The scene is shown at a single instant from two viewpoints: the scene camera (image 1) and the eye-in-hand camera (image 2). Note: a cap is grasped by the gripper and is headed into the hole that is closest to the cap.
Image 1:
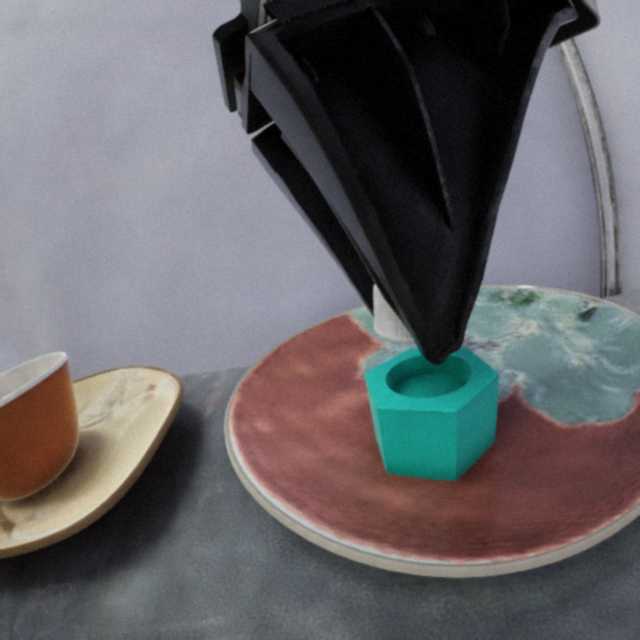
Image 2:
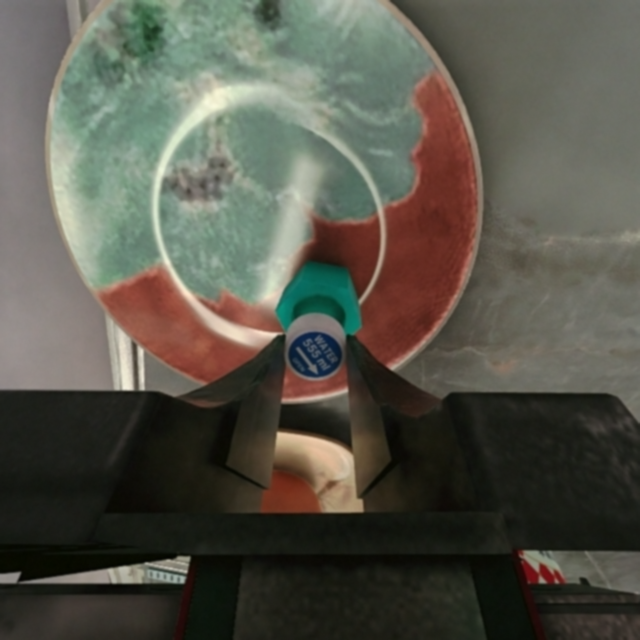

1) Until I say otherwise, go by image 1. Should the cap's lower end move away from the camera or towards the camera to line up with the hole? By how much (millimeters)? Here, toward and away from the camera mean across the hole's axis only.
0.7 mm away

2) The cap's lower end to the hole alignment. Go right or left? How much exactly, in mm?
1.4 mm right

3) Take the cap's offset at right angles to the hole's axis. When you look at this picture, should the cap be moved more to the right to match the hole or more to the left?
right

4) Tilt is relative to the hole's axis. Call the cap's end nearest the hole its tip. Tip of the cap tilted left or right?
Left
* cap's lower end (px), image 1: (419, 325)
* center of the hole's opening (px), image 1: (428, 373)
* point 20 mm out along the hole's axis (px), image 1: (422, 319)
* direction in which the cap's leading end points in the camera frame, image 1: [0.10, 0.94, 0.32]
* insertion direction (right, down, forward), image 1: [0.22, 0.94, 0.27]
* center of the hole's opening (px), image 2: (318, 319)
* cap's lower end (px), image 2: (315, 340)
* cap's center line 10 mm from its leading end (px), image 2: (315, 350)
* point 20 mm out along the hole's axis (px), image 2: (315, 339)
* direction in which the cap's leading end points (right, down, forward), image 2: [0.00, -0.41, 0.91]
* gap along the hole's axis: 18.4 mm
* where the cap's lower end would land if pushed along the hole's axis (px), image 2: (318, 321)
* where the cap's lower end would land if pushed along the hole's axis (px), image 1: (424, 374)

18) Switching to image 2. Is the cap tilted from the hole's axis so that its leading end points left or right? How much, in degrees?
3° left

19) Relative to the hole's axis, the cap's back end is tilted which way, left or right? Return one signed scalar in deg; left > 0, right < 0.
-3
